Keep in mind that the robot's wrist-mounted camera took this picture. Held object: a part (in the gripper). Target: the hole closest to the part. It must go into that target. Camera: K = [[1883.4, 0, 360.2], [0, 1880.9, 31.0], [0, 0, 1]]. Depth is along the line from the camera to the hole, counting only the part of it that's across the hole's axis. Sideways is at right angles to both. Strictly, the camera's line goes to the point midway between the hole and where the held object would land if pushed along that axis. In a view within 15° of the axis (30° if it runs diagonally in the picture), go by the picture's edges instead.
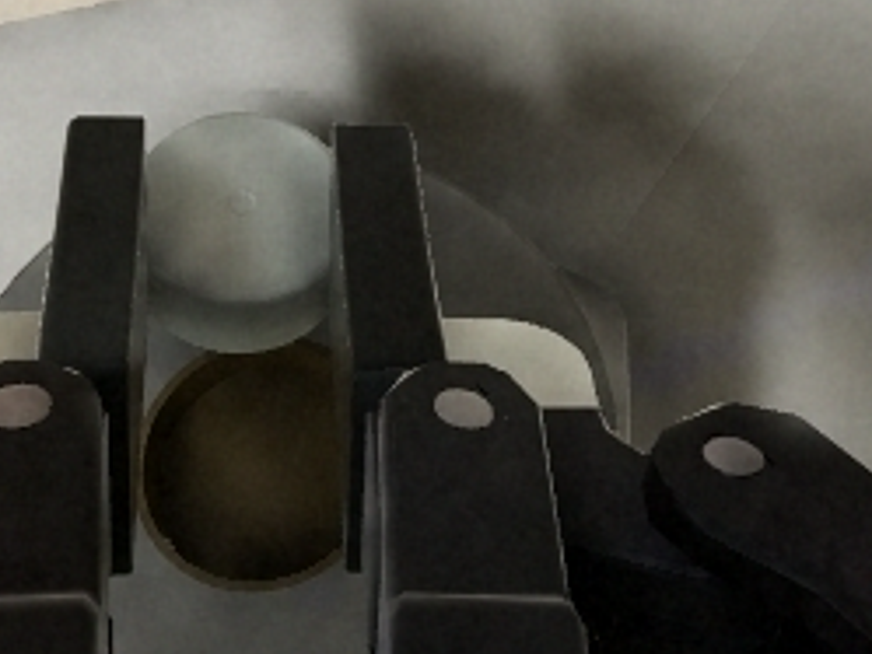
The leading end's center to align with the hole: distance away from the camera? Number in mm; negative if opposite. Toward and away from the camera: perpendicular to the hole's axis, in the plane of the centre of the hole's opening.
-14.0
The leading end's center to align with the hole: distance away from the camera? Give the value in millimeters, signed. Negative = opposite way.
-14.0
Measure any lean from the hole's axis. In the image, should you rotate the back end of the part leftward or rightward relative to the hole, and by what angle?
Leftward, 14°
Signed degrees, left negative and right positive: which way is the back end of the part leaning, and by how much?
+14°
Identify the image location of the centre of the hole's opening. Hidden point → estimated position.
[260, 458]
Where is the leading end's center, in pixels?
[239, 253]
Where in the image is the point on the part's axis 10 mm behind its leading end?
[241, 203]
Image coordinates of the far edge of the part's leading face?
[190, 169]
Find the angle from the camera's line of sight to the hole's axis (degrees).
22°
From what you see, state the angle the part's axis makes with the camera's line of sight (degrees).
29°
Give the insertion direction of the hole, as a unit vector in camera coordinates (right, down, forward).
[0.17, 0.51, 0.84]
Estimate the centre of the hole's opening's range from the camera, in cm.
19.5 cm
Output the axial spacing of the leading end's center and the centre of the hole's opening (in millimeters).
13.8 mm
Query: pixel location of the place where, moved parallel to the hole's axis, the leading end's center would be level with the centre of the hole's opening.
[268, 307]
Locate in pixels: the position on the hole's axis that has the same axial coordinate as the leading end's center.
[229, 412]
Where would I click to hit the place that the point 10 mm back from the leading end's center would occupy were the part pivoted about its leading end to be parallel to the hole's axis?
[216, 210]
